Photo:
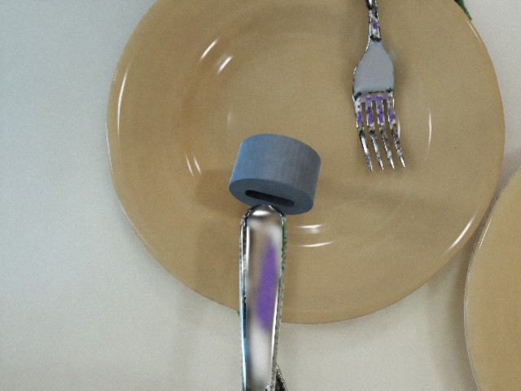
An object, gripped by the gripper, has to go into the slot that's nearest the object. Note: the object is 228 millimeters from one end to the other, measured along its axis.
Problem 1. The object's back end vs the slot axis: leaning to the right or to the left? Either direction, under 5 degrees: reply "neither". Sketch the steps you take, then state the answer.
Leading end at (265, 206)
50 mm back along its center line: (259, 339)
If it were straight, that would be at (233, 336)
The difference has a component of 27.0 px to the right
At about 2.82 px/mm, that's 27.0 / 2.82 = 9.6 mm
Its back end leans asin(9.6 / 50) = 11° that way, so its leading end points to the left
=> Right
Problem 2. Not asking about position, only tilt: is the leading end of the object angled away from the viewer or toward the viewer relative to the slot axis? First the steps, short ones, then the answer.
If it were straight, the object would be seen about 70° from end-on
It's seen about 74° from end-on
Its back end leans 74 - 70 = 4° away from the viewer, so its leading end points toward the viewer
=> Toward
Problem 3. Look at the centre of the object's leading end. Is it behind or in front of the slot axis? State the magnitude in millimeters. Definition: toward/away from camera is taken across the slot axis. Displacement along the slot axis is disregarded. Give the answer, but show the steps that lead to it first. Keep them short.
Leading end at (265, 206), slot at (270, 198)
Gap along the axis ≈ 6.0 mm
Pushed straight in, it lands at (268, 192)
Its miss has a component of 5.1 px toward the viewer
Scale that way ≈ 0.87 px/mm
Offset = 5.1 / 0.87 = 5.9 mm
=> In front, 5.9 mm
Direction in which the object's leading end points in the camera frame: [0.04, -0.95, 0.31]
